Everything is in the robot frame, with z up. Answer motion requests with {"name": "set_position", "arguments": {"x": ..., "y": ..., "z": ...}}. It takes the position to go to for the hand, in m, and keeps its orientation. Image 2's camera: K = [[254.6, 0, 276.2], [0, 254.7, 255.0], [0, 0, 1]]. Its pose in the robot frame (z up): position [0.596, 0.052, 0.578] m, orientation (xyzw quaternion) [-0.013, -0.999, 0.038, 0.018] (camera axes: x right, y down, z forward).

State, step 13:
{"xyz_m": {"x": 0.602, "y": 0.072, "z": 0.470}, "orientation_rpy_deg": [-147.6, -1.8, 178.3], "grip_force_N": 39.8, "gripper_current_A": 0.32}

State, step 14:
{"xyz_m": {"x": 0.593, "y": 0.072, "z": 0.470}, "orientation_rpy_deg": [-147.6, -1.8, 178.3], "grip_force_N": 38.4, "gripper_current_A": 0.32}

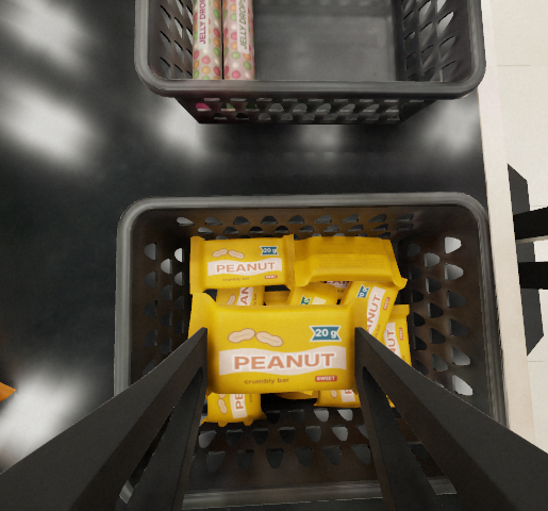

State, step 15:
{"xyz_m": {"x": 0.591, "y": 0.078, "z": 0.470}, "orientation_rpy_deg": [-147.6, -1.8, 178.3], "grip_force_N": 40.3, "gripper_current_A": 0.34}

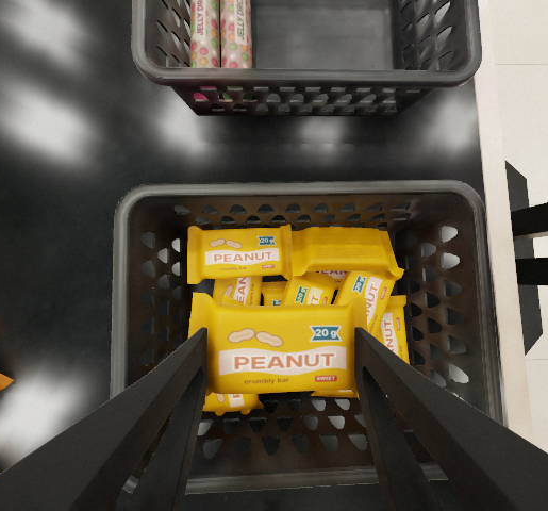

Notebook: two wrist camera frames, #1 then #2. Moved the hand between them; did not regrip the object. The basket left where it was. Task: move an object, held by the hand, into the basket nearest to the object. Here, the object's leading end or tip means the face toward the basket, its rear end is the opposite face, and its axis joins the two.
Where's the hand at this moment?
{"x": 0.591, "y": 0.078, "z": 0.470}
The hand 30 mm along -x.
{"name": "set_position", "arguments": {"x": 0.561, "y": 0.078, "z": 0.470}}
